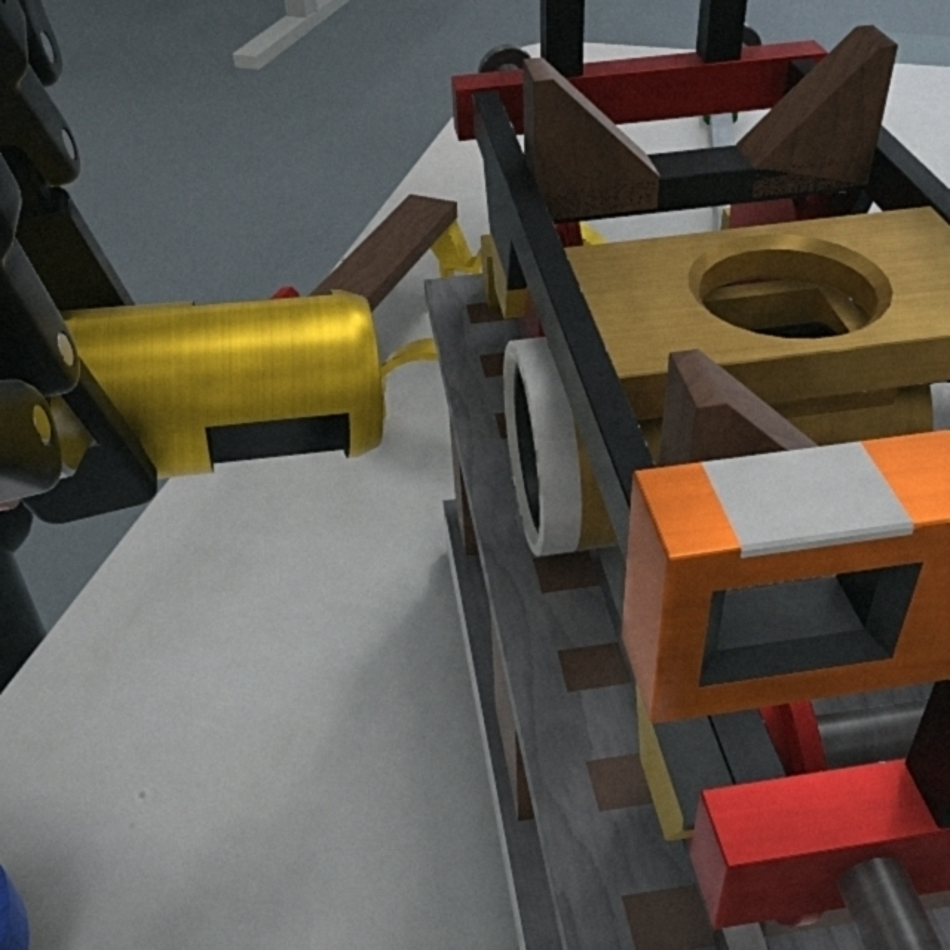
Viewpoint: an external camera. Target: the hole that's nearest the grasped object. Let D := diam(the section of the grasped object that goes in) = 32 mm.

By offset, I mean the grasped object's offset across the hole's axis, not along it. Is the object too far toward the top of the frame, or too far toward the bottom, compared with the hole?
Too far toward the top
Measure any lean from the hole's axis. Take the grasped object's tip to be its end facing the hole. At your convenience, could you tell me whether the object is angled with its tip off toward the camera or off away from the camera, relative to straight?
Away
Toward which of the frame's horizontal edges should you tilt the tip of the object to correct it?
Toward the top edge
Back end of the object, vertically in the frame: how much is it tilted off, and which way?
2°, up
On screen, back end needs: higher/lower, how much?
Lower, 2°
